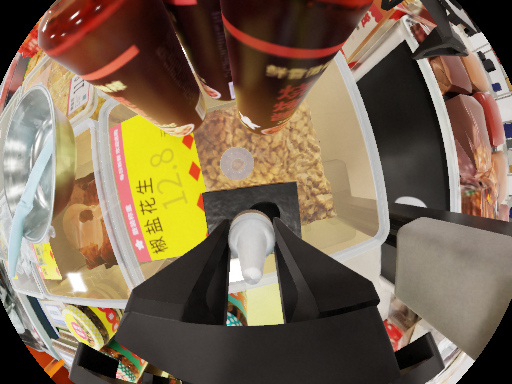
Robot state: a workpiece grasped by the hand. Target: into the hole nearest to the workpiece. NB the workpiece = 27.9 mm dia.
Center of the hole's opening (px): (265, 222)
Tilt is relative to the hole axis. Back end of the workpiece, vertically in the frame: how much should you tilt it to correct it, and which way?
4.2°, up
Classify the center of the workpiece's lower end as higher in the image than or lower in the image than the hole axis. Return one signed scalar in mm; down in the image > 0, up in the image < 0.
4
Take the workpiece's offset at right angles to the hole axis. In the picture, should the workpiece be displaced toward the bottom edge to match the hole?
No
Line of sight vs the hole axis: 13.1°
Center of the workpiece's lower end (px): (251, 229)
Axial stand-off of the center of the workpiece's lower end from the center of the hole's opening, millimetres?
Hard to tell from nearly end-on: about 0 to 13 mm. A side view would settle it.
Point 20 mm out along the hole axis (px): (268, 230)
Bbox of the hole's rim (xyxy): [243, 201, 286, 243]
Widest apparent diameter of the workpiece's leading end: 42 px
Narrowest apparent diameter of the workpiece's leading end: 40 px
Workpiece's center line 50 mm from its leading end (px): (252, 267)
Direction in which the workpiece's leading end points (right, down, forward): [-0.03, -0.12, 0.99]
